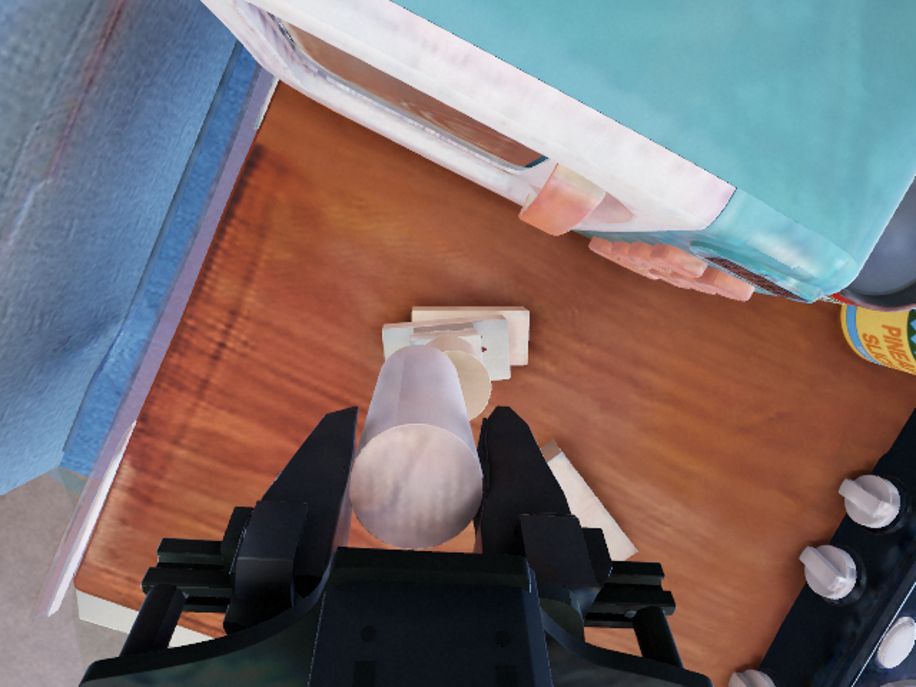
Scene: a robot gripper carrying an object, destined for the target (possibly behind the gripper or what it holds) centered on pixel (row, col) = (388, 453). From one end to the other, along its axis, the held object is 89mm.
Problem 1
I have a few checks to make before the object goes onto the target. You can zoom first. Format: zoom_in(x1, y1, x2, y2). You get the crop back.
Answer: zoom_in(300, 290, 550, 540)
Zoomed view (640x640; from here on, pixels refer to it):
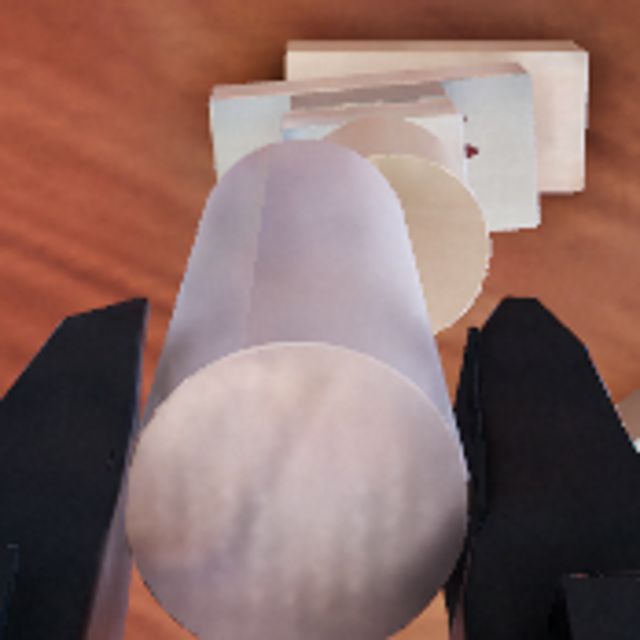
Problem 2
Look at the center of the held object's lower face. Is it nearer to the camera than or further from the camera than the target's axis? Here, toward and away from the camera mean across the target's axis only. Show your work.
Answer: Leading end at (303, 238), target at (392, 251)
Gap along the axis ≈ 3.5 mm
Pushed straight on, it lands at (302, 231)
Its miss has a component of 32.8 px nearer to the camera
Scale that way ≈ 6.49 px/mm
Offset = 32.8 / 6.49 = 5.1 mm
Final answer: nearer
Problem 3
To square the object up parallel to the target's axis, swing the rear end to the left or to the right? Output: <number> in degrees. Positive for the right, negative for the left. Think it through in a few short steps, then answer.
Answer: Leading end at (303, 238)
50 mm back along its center line: (300, 355)
If it were straight, that would be at (308, 360)
The difference has a component of 6.8 px to the left
At about 8.99 px/mm, that's 6.8 / 8.99 = 0.8 mm
Its rear end leans asin(0.8 / 50) = 1° that way, so its leading end points to the right
Final answer: 1
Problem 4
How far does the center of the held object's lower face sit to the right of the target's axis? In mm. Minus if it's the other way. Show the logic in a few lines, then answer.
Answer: Leading end at (303, 238), target at (392, 251)
Gap along the axis ≈ 3.5 mm
Pushed straight on, it lands at (302, 231)
Its miss has a component of 85.4 px to the left
Scale that way ≈ 6.75 px/mm
Offset = 85.4 / 6.75 = 12.7 mm
Final answer: -12.7
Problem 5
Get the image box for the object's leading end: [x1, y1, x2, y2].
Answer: [199, 137, 405, 336]
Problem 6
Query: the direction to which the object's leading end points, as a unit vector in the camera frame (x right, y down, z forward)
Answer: [-0.06, -0.19, 0.98]
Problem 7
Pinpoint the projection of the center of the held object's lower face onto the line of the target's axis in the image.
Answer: (393, 257)
